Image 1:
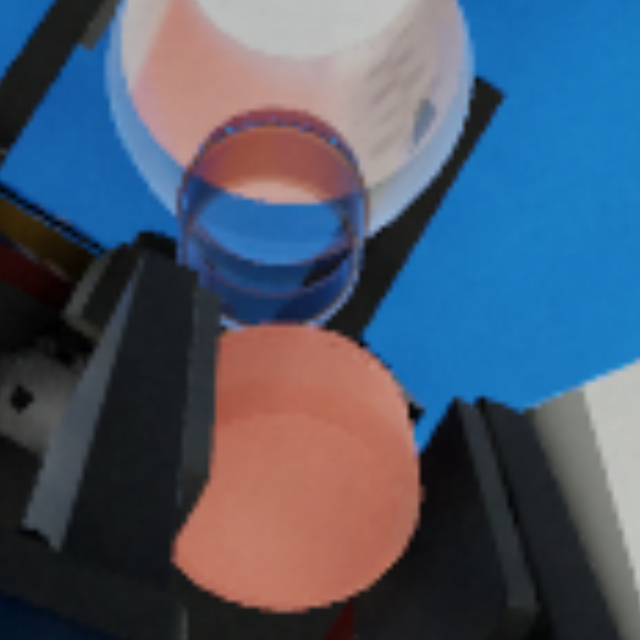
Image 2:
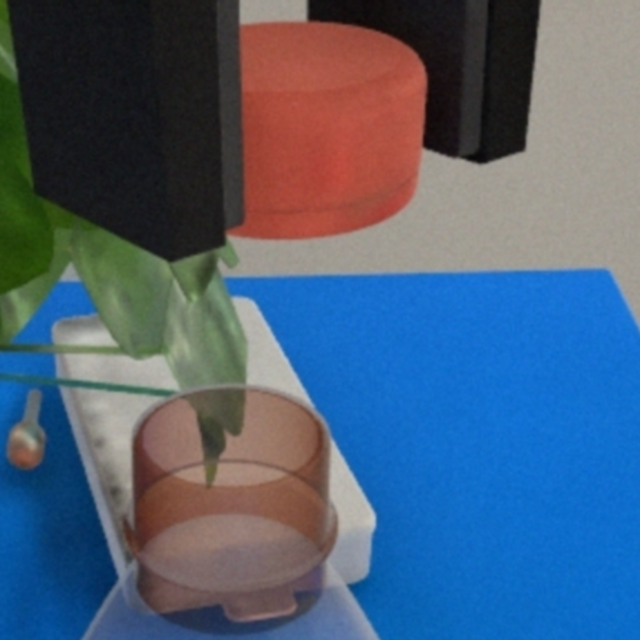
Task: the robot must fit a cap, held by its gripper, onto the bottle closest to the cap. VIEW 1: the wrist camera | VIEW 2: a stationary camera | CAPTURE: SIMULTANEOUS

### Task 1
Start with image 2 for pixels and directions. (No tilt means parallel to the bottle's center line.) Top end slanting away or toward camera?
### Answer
away

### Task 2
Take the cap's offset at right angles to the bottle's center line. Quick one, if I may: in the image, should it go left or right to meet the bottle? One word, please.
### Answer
left

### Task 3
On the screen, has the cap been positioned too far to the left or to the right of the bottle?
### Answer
It has been positioned too far to the right.
